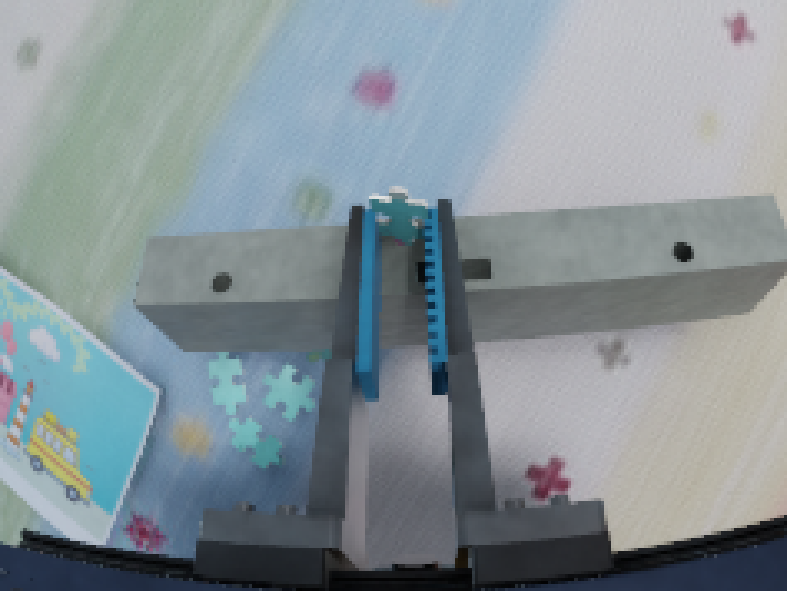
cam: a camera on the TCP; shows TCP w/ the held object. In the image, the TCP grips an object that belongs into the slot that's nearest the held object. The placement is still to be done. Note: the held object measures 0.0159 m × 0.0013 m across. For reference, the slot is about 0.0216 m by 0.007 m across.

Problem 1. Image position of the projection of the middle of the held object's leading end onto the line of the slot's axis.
(453, 264)
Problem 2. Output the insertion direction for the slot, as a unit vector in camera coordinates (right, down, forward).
[0.11, 0.55, 0.83]
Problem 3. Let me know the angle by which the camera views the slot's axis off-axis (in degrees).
28°
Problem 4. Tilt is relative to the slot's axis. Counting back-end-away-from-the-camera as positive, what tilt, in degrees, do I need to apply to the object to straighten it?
4 degrees
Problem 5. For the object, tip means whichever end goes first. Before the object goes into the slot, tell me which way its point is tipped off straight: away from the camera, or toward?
Away
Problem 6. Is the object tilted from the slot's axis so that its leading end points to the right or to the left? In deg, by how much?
left, 1°
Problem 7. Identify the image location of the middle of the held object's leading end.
(404, 243)
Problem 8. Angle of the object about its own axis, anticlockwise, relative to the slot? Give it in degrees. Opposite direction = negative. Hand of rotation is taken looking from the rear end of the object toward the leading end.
-12
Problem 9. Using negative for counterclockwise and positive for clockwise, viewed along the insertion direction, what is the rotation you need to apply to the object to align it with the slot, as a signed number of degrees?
-12°
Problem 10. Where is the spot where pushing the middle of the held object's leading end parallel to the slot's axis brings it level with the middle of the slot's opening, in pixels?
(405, 249)
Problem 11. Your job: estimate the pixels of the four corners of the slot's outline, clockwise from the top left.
(416, 262), (490, 257), (492, 278), (416, 283)
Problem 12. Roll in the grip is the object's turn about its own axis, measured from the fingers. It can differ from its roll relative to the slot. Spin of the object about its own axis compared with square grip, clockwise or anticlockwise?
clockwise
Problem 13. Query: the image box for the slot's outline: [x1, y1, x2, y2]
[416, 257, 492, 283]
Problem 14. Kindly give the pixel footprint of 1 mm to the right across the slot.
3.5
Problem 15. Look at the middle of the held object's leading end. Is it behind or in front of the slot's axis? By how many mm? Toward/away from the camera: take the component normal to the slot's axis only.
behind, 9 mm
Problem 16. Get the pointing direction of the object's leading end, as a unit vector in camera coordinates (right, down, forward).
[0.09, 0.50, 0.86]
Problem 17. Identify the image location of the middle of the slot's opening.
(454, 270)
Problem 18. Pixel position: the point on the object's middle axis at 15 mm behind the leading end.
(400, 217)
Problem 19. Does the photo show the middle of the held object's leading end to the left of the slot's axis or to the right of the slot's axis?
left
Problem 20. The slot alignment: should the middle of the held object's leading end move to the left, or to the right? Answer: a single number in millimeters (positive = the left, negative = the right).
-13
